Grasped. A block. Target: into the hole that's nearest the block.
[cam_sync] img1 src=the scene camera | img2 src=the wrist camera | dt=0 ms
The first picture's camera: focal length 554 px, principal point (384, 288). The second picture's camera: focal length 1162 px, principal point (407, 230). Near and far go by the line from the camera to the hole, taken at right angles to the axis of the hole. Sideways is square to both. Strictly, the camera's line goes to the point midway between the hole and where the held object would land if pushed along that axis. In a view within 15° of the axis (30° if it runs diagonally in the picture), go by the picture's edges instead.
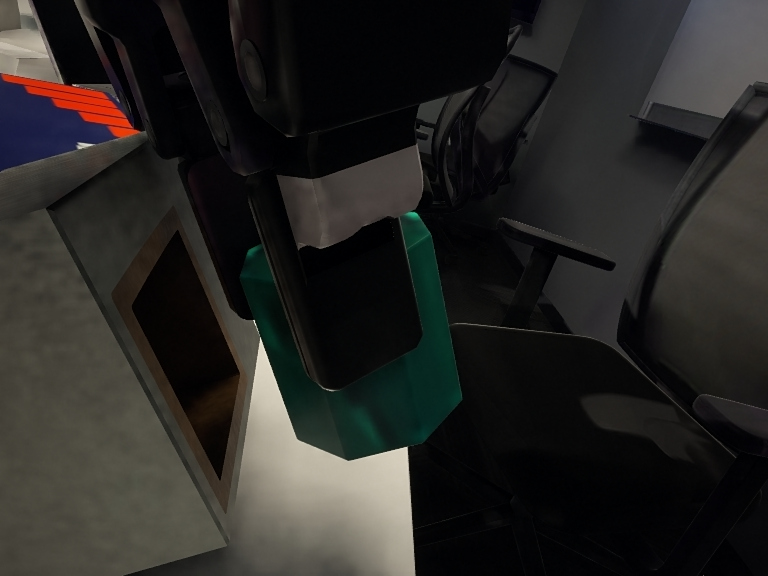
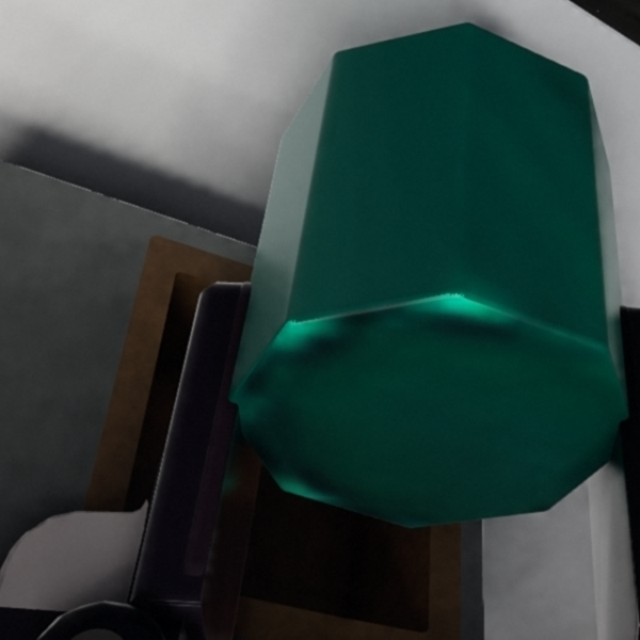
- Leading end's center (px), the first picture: (272, 345)
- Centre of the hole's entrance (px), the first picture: (197, 346)
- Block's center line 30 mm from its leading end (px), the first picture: (405, 311)
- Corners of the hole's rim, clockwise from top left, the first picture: (177, 228), (240, 374), (220, 482), (128, 303)
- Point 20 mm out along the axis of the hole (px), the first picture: (286, 321)
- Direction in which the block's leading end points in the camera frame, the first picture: [-0.97, 0.25, -0.02]
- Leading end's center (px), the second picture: (362, 364)
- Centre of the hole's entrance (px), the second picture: (294, 444)
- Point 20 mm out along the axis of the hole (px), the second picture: (361, 368)
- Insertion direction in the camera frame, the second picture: [-0.46, 0.57, 0.69]
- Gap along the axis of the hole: 16 mm
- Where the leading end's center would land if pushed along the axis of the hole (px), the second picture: (311, 422)
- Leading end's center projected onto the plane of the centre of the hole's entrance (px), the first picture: (202, 365)

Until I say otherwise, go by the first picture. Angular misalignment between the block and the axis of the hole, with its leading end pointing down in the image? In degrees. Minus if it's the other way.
-1

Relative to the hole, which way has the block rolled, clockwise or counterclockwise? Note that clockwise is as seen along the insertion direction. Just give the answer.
Clockwise

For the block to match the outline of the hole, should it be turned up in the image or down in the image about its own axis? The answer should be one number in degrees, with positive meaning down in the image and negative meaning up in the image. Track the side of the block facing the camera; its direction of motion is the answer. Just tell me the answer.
3

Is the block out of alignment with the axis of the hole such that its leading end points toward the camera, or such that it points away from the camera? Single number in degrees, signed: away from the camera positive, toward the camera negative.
0

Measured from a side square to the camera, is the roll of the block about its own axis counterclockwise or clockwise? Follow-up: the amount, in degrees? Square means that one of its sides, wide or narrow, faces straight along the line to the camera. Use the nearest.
Counterclockwise, 26°

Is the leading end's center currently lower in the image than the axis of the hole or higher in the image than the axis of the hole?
Lower

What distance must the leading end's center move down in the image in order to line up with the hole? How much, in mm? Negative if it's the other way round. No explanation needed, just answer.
-4

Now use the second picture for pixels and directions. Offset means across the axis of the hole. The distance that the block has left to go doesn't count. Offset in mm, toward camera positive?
-4 mm
